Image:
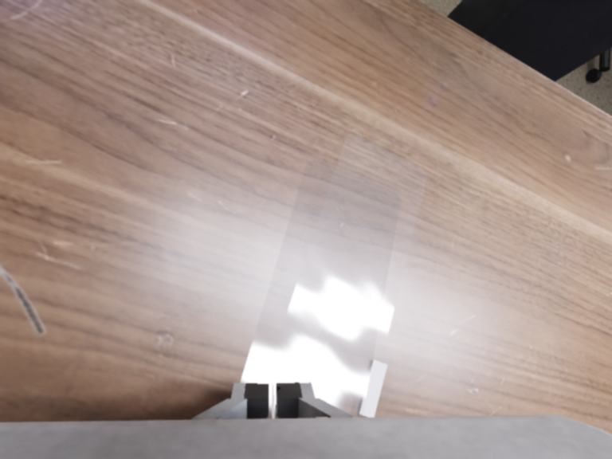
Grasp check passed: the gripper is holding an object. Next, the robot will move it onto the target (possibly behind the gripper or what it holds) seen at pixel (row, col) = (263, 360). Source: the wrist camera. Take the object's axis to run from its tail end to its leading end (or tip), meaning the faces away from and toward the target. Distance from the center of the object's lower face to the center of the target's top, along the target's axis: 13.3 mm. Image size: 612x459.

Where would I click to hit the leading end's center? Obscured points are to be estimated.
x=326, y=300

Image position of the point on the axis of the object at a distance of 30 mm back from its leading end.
x=349, y=286

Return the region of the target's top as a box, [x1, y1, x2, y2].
[262, 128, 433, 419]

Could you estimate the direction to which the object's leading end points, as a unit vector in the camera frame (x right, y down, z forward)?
[-0.30, 0.35, 0.89]

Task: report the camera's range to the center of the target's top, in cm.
23.6 cm

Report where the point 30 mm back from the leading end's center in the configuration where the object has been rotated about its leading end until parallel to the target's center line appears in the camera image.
x=353, y=295

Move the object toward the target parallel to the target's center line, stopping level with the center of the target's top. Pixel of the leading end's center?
x=316, y=301

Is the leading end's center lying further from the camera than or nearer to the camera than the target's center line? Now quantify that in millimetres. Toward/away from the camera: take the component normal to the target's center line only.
Nearer, 31 mm

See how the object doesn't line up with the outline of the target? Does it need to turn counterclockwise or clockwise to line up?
clockwise

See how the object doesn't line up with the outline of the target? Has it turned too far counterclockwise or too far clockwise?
counterclockwise

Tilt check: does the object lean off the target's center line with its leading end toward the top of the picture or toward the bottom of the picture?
Down
